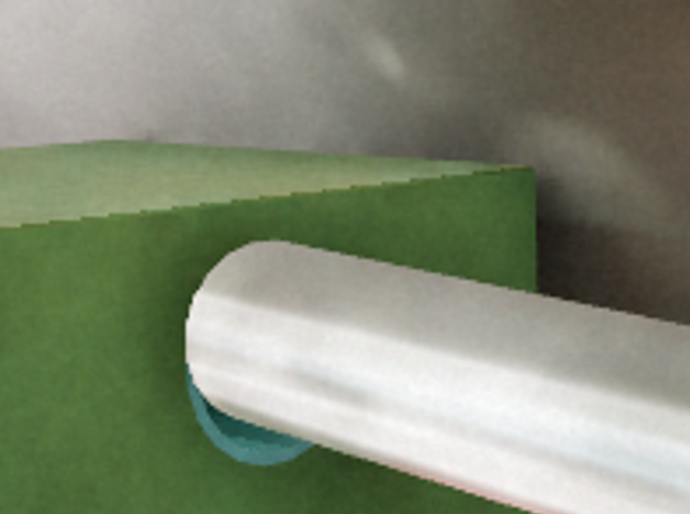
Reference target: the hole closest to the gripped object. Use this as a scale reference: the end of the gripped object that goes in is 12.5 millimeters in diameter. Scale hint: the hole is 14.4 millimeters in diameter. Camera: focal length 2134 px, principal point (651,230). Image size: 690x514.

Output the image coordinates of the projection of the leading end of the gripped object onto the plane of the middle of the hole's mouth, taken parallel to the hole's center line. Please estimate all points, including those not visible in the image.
(217,322)
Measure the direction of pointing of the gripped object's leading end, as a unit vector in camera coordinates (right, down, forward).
[-0.70, -0.12, 0.70]
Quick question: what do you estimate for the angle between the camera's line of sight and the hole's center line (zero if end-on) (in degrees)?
42°
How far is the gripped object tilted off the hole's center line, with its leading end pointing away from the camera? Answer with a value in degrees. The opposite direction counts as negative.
6
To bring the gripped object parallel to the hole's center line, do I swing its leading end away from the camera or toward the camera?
Toward
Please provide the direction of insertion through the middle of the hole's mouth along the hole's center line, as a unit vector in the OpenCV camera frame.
[-0.78, -0.07, 0.62]
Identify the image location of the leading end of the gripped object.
(252,327)
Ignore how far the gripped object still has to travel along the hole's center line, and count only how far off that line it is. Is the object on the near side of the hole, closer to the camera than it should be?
Yes
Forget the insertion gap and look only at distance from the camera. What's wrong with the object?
Too close to the camera.
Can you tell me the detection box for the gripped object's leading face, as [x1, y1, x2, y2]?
[174, 238, 325, 415]
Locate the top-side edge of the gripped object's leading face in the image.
(270,238)
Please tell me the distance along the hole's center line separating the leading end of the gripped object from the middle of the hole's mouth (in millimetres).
3.7 mm
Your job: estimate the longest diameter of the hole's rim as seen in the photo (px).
198 px
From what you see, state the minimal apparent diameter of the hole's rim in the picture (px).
149 px
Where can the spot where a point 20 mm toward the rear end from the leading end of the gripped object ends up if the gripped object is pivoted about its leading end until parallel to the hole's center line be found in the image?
(460,357)
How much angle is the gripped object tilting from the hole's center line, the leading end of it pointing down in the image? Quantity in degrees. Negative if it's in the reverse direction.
-4
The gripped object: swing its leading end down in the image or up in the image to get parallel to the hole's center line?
Down
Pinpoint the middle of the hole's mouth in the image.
(275,353)
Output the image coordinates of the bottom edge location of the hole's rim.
(259,453)
